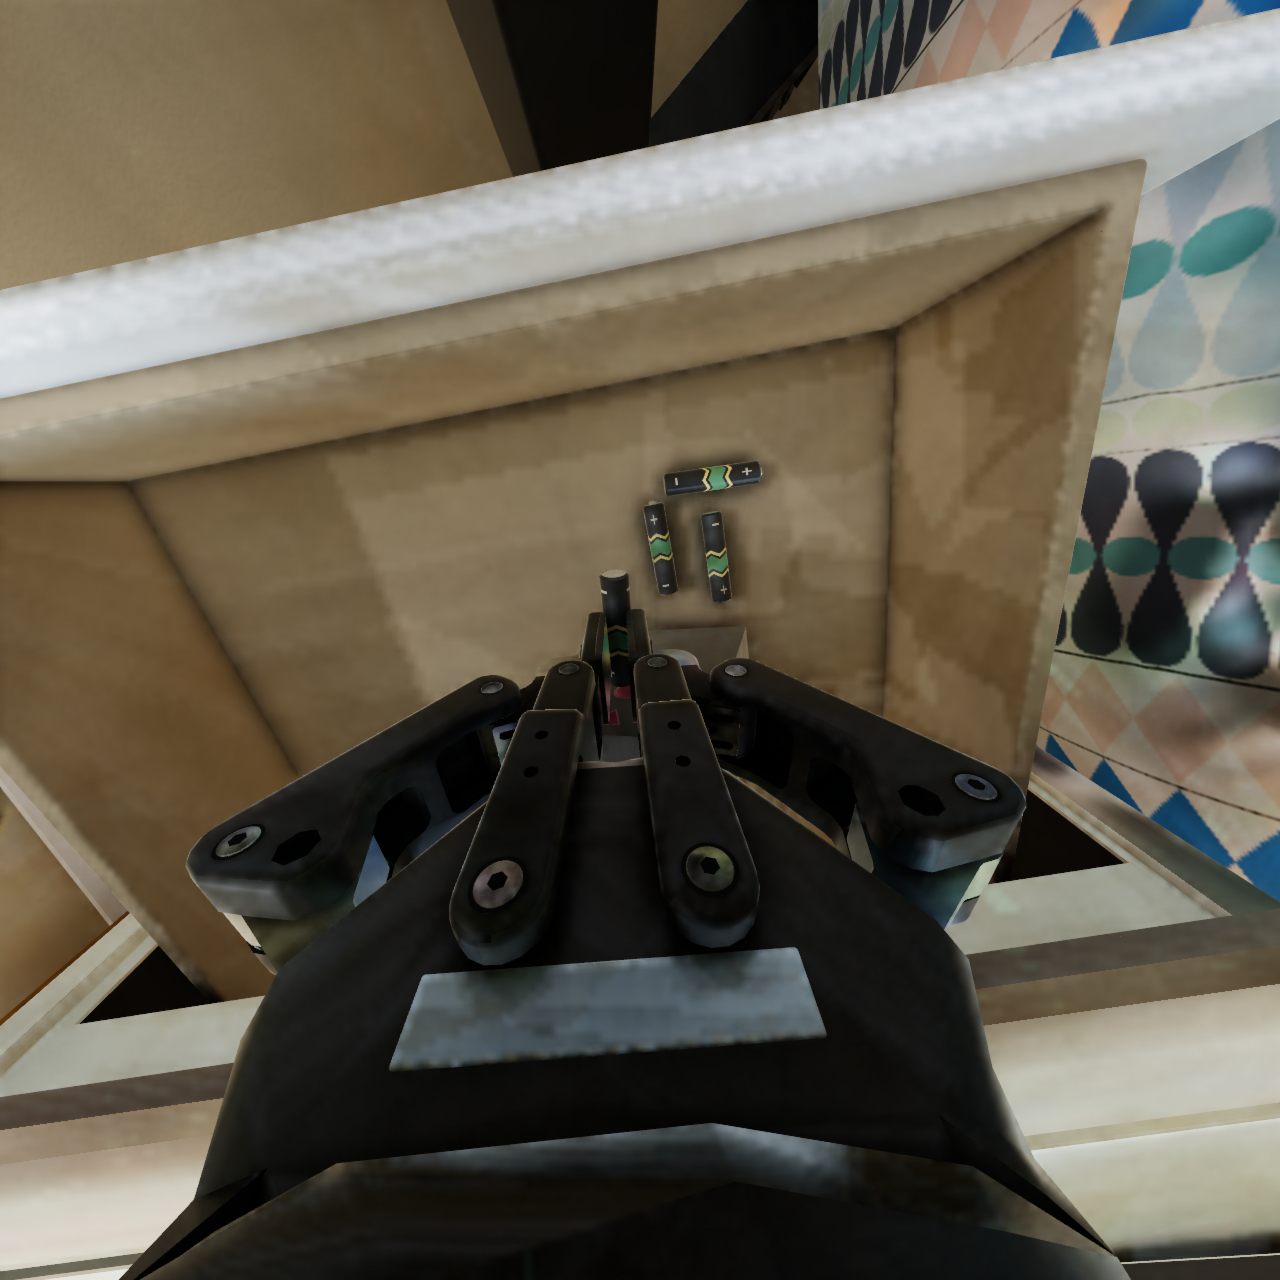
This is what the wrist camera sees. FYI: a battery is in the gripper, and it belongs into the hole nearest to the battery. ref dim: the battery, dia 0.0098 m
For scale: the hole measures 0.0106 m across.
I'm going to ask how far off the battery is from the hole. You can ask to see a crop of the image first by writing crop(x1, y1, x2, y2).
crop(570, 590, 720, 740)
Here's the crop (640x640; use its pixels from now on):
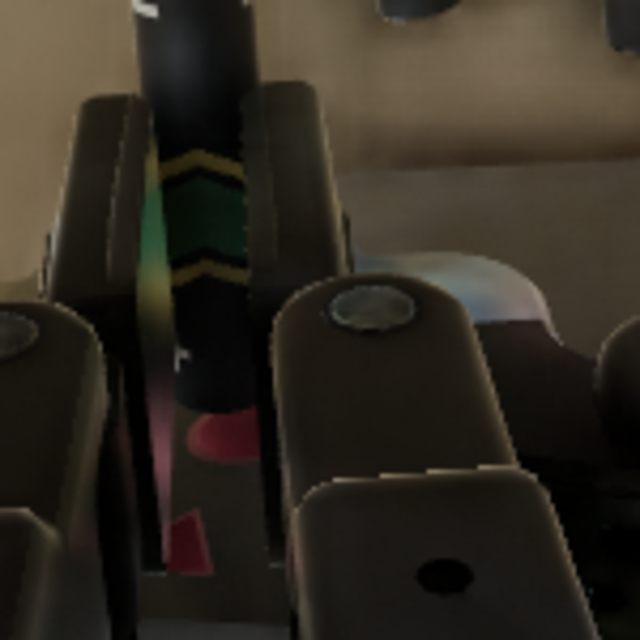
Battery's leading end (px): (225, 400)
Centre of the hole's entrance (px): (255, 426)
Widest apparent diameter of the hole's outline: 121 px
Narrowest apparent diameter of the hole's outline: 55 px
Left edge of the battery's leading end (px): (177, 406)
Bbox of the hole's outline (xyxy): [196, 397, 315, 457]
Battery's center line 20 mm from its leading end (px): (209, 200)
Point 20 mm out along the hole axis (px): (210, 217)
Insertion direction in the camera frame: [0.18, 0.92, 0.35]
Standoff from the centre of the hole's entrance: 2.2 mm
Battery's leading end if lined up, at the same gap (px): (251, 404)
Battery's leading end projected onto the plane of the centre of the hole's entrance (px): (230, 422)
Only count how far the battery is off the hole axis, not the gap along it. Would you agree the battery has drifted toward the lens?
No
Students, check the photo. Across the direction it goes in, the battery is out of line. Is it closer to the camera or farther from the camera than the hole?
Farther
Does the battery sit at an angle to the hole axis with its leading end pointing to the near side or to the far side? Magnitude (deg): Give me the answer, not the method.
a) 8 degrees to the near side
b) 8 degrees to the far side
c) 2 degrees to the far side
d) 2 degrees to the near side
b
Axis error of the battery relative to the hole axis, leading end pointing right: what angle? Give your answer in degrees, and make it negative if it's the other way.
-7
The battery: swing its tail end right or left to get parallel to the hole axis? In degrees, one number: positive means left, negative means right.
7
